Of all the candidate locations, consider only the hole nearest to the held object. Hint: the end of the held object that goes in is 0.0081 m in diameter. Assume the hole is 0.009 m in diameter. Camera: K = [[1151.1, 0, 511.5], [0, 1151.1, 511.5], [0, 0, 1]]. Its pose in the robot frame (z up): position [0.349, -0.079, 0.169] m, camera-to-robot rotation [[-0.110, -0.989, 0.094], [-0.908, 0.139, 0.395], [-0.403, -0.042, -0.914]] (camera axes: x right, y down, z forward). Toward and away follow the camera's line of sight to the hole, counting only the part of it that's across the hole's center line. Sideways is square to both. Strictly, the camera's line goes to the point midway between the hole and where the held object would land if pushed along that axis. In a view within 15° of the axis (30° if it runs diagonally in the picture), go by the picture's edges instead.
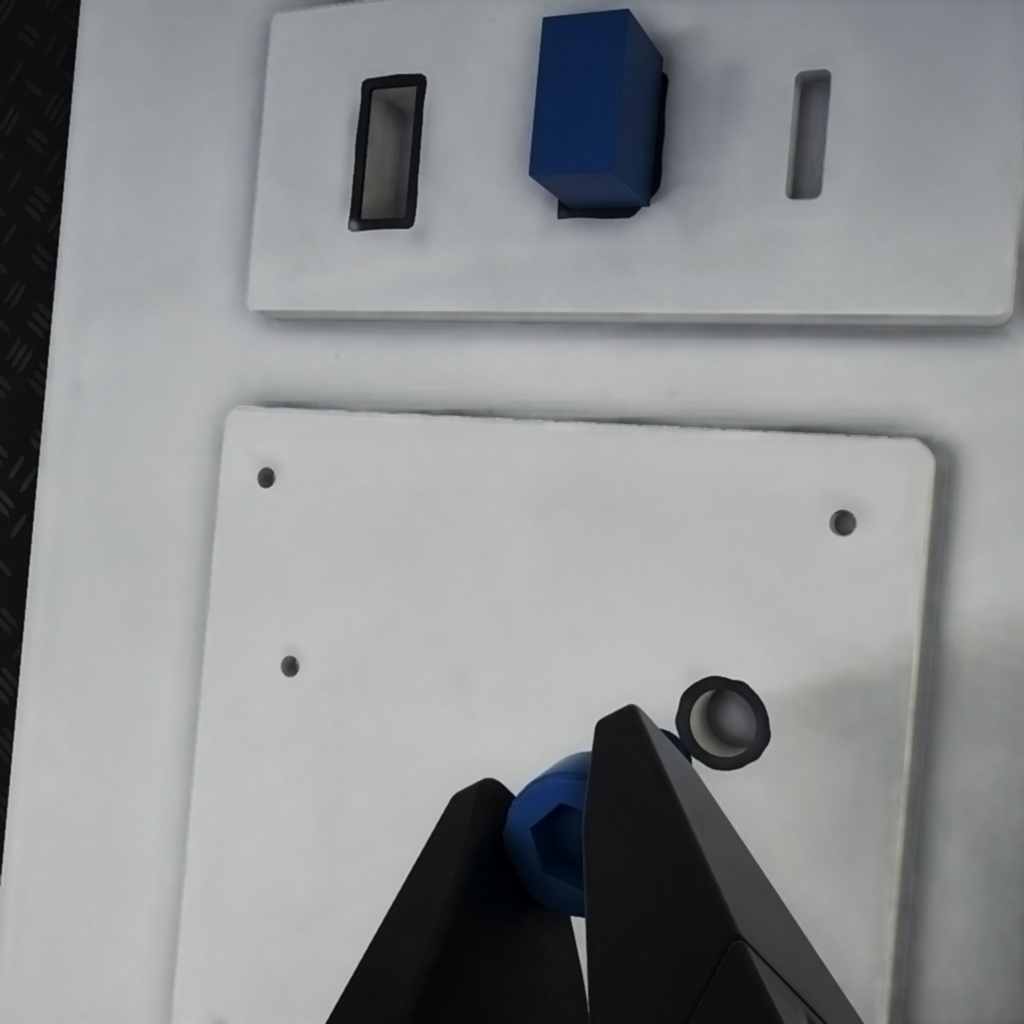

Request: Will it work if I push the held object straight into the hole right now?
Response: Not yet. Swing the held object's tail end 5° up in the image, pivoting on its leading end. Then guide it straight in.
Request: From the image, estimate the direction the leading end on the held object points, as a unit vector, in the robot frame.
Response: [0.09, 0.02, -1.00]
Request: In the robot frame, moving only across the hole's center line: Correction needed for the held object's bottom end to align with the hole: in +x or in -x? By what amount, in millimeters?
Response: +x, 0.4 mm
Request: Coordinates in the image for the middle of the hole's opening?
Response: (721, 723)
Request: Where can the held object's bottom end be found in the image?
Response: (655, 763)
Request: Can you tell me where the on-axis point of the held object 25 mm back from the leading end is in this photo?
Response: (582, 834)
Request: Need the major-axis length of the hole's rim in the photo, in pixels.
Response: 71 px
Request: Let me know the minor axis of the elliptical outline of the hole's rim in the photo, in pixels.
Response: 65 px
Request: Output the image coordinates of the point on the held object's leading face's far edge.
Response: (624, 780)
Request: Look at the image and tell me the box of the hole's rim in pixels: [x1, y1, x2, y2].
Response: [688, 689, 756, 757]
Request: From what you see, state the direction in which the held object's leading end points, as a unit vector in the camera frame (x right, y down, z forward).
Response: [0.37, -0.05, 0.93]
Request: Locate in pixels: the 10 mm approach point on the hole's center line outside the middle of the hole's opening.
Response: (703, 733)
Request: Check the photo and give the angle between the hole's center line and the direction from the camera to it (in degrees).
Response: 16°
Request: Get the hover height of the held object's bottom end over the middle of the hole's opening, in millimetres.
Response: 31.7 mm
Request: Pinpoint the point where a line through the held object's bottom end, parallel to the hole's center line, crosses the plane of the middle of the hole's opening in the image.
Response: (724, 726)
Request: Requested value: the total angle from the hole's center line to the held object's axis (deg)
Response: 6°
